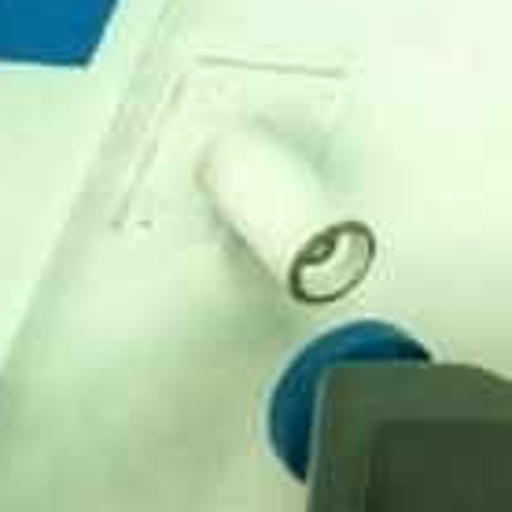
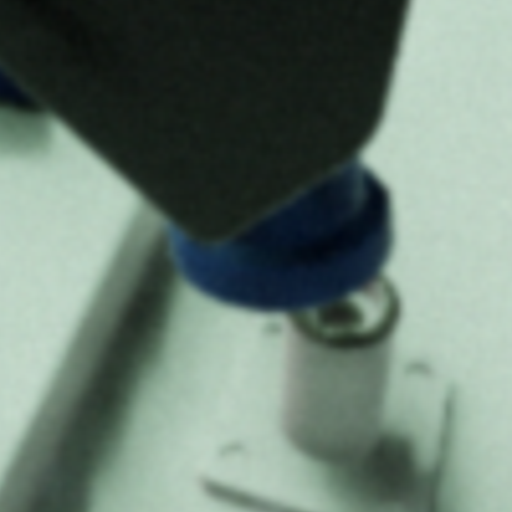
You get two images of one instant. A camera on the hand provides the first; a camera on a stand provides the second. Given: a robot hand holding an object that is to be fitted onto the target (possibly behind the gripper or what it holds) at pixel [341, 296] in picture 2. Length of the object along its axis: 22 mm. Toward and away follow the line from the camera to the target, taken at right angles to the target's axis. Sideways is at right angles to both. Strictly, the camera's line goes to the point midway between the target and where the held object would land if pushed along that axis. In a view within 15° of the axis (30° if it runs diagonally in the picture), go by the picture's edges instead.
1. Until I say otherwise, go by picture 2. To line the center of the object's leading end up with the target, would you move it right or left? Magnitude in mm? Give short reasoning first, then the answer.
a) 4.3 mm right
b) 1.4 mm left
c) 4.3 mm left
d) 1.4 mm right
Leading end at (280,244), target at (341,296)
Gap along the axis ≈ 10.2 mm
Pushed straight on, it lands at (276,342)
Its miss has a component of 61.5 px left
Scale that way ≈ 14.21 px/mm
Offset = 61.5 / 14.21 = 4.3 mm
So: a

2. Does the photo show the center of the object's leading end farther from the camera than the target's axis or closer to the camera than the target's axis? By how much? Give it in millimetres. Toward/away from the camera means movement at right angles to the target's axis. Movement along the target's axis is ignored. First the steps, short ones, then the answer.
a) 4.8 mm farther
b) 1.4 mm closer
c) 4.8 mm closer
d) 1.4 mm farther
Picture 2: leading end at (280,244), target at (341,296)
Picture 1: leading end at (344,397), target at (335,266)
Let g be the gap along the axis, d the offset away from picture 2's camera, and s the offset to the right in picture 2
s ≈ -4.3 mm
In picture 2 it looks 2.7 mm out along the axis: 0.64 g + 0.77 d + 0.03 s = 2.7
In picture 1 it looks 8.2 mm out along the axis: 0.8 g - 0.4 d + 0.44 s = 8.2
Solving: g = 10.2 mm, d = -4.8 mm
So: c

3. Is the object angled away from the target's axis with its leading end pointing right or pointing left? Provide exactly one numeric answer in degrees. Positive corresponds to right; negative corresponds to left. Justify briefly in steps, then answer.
Leading end at (280,244)
10 mm back along its center line: (266,110)
If it were straight, that would be at (286,130)
The difference has a component of 22.4 px left
At about 16.66 px/mm, that's 22.4 / 16.66 = 1.3 mm
Its back end leans asin(1.3 / 10) = 7° that way, so its leading end points right
So: 7

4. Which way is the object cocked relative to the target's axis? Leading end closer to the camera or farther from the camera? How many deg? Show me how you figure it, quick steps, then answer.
If it were straight, the object would be seen about 42° from end-on
It's seen about 54° from end-on
Its back end leans 54 - 42 = 12° farther from the camera, so its leading end points closer to the camera
So: closer, 12°

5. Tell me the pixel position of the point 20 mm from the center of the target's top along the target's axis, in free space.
(361,88)

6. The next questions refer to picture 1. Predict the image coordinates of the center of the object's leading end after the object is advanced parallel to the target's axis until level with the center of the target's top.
(276,319)
